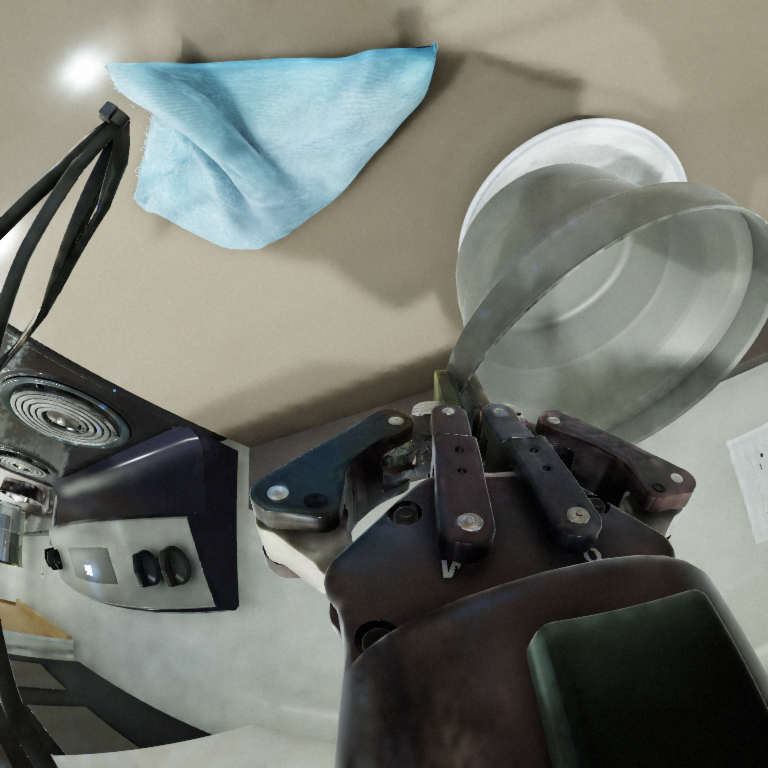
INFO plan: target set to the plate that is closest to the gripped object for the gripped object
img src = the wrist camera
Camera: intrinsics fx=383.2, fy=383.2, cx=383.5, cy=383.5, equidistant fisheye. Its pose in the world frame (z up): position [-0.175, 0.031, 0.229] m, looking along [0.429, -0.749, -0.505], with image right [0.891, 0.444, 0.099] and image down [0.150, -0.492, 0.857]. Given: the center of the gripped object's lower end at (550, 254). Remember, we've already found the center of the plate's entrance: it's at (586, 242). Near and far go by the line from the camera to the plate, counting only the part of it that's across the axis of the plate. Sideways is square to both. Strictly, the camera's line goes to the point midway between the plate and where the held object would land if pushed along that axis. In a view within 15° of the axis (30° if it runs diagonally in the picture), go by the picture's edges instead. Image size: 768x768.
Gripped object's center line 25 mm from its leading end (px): (567, 276)
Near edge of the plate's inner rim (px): (529, 148)
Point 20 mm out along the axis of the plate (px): (597, 260)
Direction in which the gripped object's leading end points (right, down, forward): [-0.16, -0.78, 0.60]
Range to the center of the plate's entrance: 30.9 cm
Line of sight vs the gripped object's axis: 46.1 degrees
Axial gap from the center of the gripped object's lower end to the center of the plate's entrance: 13.0 mm
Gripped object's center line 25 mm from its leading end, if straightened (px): (563, 279)
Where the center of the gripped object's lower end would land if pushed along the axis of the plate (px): (543, 243)
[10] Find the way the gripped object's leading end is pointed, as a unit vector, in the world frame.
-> [-0.01, -0.13, -0.99]
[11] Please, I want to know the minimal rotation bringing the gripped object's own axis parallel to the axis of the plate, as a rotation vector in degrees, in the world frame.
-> [8, 0, 0]
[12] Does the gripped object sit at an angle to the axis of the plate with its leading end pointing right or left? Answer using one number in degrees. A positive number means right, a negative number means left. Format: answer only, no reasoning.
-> -7.4
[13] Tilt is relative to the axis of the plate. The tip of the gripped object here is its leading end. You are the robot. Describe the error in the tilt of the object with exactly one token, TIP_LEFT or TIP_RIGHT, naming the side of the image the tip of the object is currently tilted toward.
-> TIP_LEFT
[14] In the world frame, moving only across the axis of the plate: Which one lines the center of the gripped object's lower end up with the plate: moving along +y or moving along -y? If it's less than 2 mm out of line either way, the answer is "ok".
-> +y
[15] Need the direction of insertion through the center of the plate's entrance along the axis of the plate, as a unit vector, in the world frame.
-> [0.00, 0.00, -1.00]
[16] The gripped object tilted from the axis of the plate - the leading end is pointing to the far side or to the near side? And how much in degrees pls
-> 2.2 degrees to the far side
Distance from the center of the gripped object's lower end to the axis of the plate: 36.9 mm
